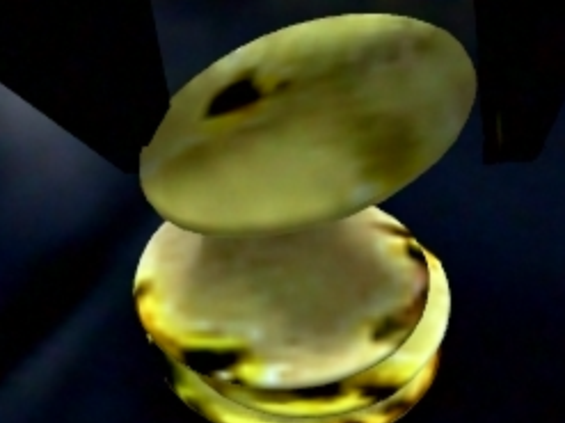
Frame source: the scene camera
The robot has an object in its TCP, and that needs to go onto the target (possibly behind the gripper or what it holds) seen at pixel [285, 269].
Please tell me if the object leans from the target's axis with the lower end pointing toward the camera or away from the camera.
Toward

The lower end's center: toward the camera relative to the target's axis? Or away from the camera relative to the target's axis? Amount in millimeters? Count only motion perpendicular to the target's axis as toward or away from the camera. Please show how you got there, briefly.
Lower end at [306, 135], target at [285, 269]
Gap along the axis ≈ 15.7 mm
Pushed straight on, it lands at [307, 263]
Its miss has a component of 5.8 px away from the camera
Scale that way ≈ 5.99 px/mm
Offset = 5.8 / 5.99 = 1.0 mm
Answer: Away, 1.0 mm

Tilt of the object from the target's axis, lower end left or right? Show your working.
Lower end at [306, 135]
10 mm back along its center line: [272, 26]
If it were straight, that would be at [306, 24]
The difference has a component of 34.0 px left
At about 11.81 px/mm, that's 34.0 / 11.81 = 2.9 mm
Its rear end leans asin(2.9 / 10) = 17° that way, so its lower end points right
Answer: Right

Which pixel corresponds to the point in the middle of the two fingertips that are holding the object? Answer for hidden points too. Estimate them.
[313, 161]

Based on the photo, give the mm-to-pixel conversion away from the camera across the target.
6.0
